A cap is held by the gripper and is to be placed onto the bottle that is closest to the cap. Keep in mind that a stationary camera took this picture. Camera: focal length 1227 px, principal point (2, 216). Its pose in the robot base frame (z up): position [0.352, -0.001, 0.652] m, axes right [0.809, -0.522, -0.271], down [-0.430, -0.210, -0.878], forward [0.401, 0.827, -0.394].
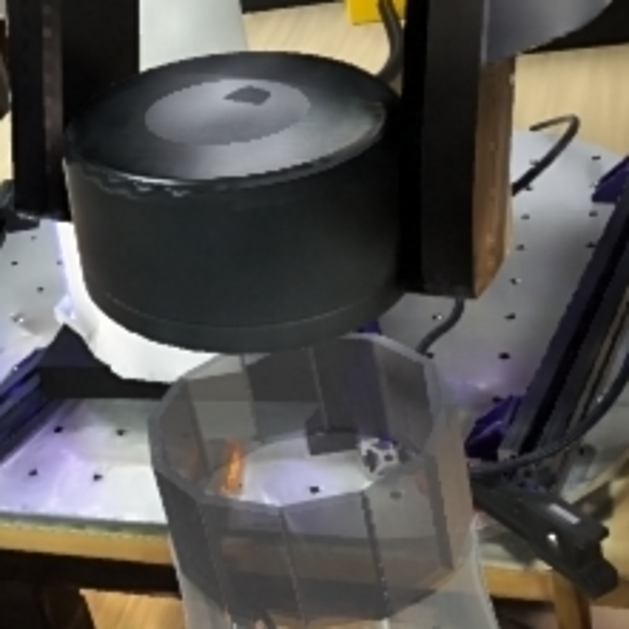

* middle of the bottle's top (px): (294, 411)
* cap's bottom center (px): (244, 262)
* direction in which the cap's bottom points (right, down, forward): [0.17, 0.88, 0.44]

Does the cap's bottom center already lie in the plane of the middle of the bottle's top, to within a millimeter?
no
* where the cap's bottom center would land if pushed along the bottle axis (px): (266, 360)
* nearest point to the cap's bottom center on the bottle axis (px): (272, 308)
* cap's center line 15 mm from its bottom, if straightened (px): (218, 148)

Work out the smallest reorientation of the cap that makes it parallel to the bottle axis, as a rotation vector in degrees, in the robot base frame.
[-5, -4, 0]

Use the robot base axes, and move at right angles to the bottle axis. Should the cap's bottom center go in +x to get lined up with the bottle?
no

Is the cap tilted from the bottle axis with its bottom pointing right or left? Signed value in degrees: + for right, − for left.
-6

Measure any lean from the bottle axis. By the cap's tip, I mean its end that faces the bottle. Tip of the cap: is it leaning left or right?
Left.

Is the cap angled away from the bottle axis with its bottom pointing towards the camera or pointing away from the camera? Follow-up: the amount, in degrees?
away, 2°

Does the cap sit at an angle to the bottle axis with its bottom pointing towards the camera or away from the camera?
away

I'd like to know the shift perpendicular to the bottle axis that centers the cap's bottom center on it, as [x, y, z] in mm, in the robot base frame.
[-5.6, -10.4, 0.0]

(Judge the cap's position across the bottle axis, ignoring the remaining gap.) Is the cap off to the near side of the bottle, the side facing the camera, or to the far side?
far

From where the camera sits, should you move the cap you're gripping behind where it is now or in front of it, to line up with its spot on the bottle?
In front
